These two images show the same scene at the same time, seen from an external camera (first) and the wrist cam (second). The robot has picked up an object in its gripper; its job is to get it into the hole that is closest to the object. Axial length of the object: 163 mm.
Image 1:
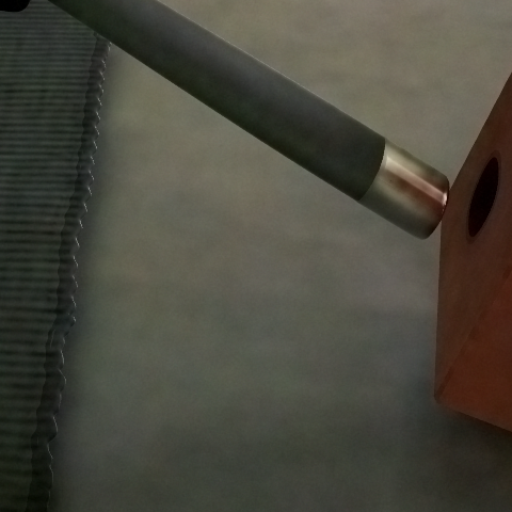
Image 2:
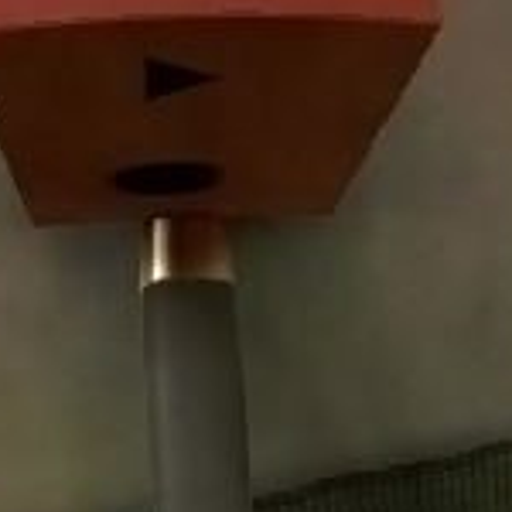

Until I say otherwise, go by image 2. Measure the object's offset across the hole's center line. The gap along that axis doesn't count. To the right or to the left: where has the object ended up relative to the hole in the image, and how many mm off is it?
To the right, 2.1 mm
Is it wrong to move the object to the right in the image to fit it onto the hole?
Yes
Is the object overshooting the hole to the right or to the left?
right
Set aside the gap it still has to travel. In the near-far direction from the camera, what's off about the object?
It's too far from the camera.
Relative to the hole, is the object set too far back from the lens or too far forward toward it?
Too far back from the lens, 4.0 mm.
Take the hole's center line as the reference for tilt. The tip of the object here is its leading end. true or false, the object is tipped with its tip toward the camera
false
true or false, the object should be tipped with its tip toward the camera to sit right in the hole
true
